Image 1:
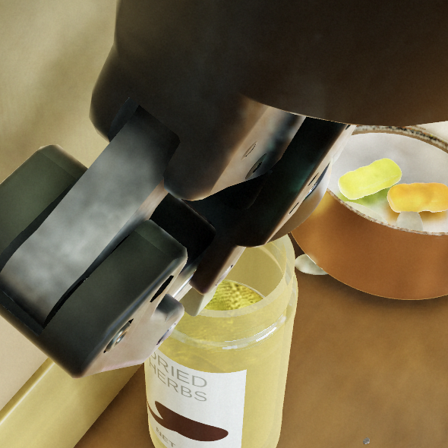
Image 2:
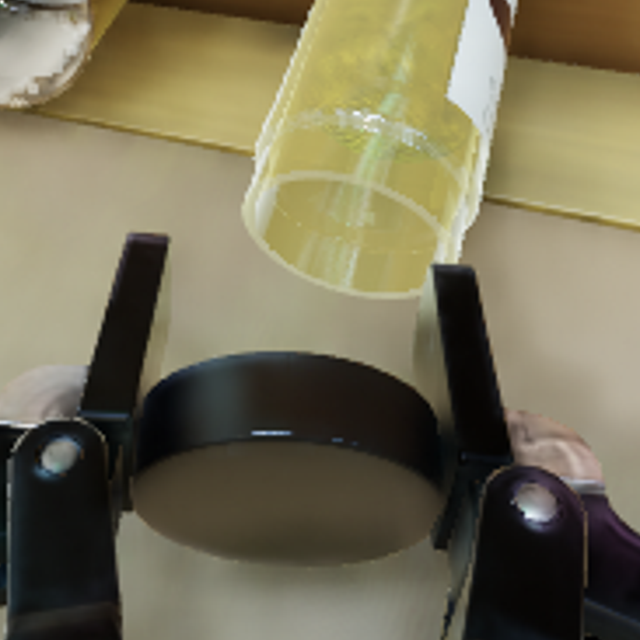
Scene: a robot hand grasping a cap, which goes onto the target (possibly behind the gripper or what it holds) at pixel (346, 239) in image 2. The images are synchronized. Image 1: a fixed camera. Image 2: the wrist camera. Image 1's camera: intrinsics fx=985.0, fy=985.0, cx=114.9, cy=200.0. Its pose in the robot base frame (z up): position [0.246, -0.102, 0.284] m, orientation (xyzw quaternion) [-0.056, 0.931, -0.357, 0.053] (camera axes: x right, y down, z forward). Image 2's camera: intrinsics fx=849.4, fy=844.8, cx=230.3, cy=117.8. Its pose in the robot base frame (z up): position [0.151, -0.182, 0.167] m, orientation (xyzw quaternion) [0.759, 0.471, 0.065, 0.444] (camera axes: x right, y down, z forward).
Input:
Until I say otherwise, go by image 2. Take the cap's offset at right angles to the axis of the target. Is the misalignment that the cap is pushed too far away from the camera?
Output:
No
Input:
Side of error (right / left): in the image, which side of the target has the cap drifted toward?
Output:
Left
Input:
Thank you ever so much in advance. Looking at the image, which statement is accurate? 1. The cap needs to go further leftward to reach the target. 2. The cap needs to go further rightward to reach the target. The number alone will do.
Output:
2
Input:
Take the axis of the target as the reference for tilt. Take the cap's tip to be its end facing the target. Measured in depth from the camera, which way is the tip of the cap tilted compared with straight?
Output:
Away from the camera
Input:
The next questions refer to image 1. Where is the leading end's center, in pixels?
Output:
(232, 160)
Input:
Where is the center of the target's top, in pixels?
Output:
(219, 255)
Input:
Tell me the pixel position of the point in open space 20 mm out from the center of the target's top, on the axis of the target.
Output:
(220, 203)
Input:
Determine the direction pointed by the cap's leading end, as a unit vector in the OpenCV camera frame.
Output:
[0.14, 0.43, 0.89]
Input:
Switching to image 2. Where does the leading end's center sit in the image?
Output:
(286, 429)
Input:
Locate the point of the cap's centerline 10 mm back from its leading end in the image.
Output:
(285, 496)
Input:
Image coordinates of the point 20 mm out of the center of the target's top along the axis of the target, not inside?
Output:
(316, 340)
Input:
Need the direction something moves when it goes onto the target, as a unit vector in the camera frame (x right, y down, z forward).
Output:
[0.32, -0.74, 0.60]
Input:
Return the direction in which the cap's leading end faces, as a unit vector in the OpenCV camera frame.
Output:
[0.06, -0.69, 0.72]
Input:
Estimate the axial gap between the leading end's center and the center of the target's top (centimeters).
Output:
3.63
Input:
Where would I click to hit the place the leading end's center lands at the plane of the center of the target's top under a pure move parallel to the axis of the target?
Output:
(344, 230)
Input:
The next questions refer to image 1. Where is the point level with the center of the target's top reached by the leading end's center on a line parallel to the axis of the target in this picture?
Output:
(228, 260)
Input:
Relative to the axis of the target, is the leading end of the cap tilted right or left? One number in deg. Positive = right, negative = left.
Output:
3
